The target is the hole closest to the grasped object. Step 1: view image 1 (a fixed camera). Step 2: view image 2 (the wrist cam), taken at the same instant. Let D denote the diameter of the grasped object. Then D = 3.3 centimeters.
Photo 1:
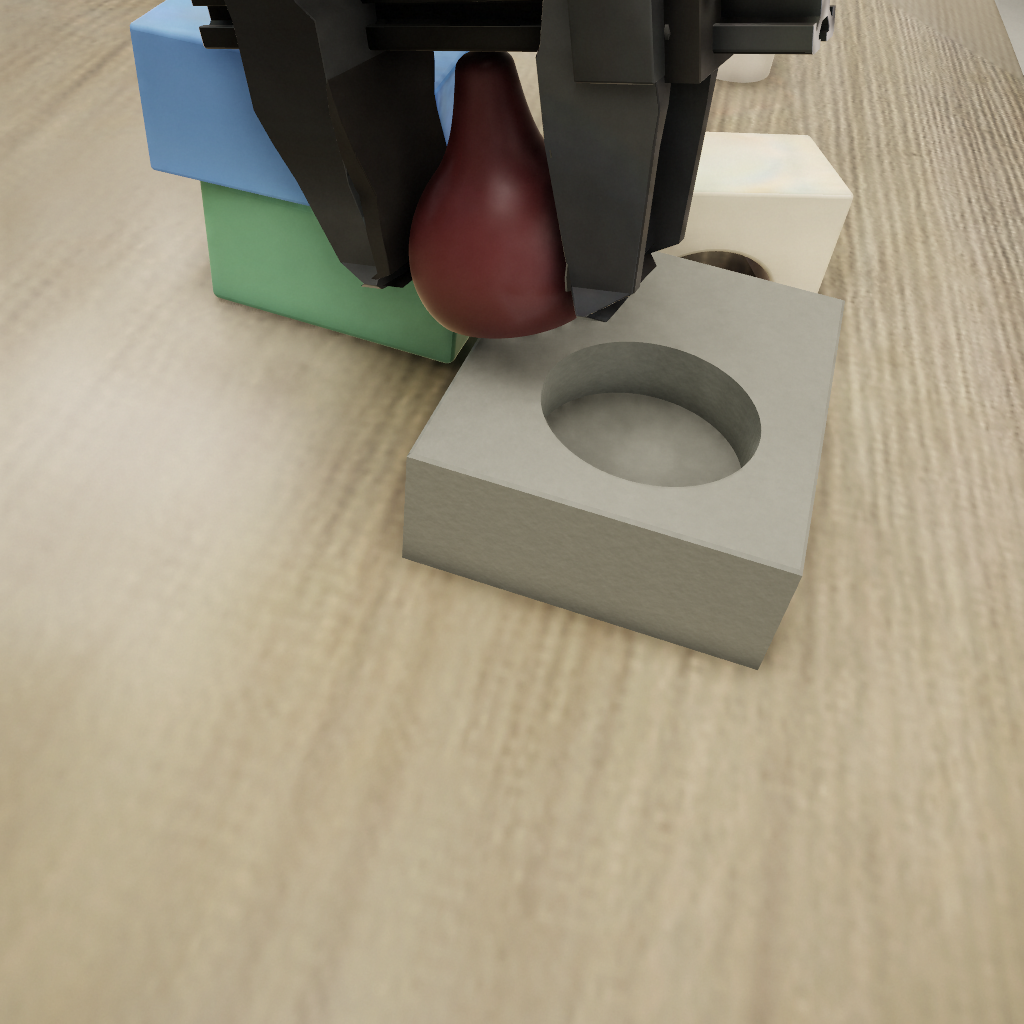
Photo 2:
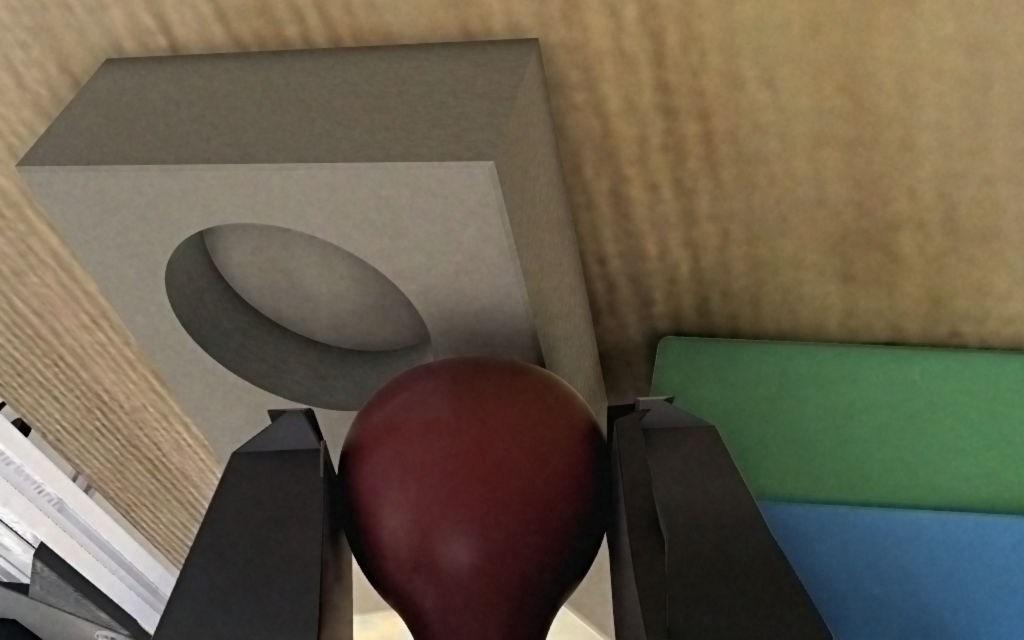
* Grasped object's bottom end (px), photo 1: (513, 301)
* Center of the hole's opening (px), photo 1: (651, 408)
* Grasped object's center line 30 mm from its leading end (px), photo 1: (491, 123)
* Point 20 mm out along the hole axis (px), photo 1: (676, 313)
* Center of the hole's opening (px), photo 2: (298, 326)
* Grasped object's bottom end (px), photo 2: (473, 421)
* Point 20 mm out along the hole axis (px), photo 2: (242, 444)
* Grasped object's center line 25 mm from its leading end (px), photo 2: (480, 612)
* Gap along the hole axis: 11.3 mm
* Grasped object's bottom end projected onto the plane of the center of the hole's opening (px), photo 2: (494, 353)
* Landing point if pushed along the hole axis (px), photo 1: (506, 354)
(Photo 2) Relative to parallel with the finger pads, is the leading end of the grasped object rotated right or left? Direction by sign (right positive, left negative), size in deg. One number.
0
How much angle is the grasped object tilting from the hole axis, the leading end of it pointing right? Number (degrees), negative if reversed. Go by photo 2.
-16
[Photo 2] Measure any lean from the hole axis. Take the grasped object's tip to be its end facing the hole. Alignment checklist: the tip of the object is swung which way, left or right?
left
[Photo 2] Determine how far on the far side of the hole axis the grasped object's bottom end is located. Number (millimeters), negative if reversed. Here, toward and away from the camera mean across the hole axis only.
-10.3
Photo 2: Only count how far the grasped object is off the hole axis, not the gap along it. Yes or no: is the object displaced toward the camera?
Yes
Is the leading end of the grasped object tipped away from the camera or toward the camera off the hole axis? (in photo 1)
Toward
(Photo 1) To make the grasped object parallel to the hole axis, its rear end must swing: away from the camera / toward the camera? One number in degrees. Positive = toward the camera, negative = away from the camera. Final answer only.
7
